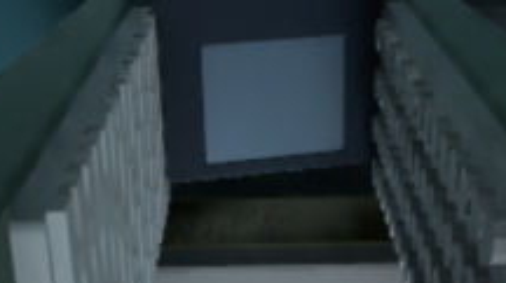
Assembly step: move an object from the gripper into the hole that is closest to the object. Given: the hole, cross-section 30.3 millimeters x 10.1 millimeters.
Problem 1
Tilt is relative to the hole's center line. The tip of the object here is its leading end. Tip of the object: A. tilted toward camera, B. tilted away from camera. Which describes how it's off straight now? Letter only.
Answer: A
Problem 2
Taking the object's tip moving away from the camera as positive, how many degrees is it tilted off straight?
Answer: -11°
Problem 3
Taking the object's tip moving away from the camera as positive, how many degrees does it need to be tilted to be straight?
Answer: 11°
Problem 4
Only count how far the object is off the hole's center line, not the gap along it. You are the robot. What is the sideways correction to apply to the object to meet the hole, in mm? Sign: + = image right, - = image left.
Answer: +1 mm
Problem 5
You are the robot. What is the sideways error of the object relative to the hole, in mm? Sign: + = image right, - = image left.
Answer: -1 mm
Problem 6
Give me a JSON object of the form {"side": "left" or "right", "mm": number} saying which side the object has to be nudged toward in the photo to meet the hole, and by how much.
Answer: {"side": "right", "mm": 1}
